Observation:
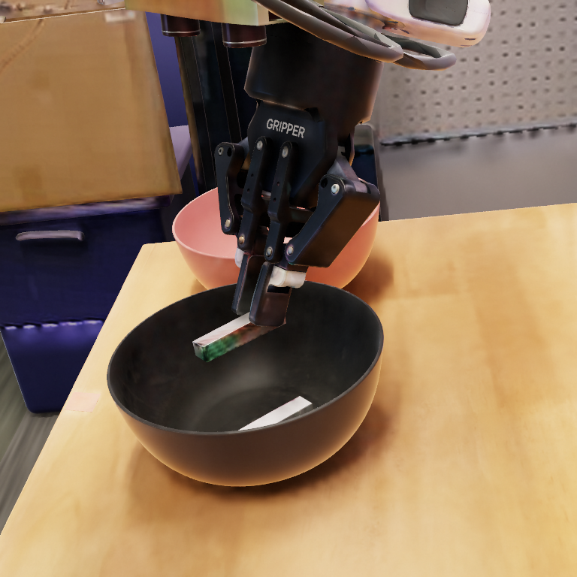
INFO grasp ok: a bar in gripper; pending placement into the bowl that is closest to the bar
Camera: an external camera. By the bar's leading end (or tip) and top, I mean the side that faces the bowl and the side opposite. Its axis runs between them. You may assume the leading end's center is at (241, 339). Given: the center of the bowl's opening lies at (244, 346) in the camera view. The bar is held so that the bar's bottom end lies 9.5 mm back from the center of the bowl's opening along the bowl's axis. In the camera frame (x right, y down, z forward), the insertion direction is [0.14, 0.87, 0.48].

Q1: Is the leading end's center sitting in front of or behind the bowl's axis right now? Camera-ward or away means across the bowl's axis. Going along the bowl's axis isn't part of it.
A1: In front
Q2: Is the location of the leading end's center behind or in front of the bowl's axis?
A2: In front
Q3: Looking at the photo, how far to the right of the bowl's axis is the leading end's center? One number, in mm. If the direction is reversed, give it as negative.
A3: -1
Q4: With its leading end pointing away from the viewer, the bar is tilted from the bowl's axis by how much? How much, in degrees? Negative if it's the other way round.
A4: -2
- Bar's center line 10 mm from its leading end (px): (239, 325)
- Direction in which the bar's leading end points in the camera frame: [0.15, 0.88, 0.44]
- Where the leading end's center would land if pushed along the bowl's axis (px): (244, 352)
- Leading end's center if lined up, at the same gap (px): (242, 333)
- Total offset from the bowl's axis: 7 mm
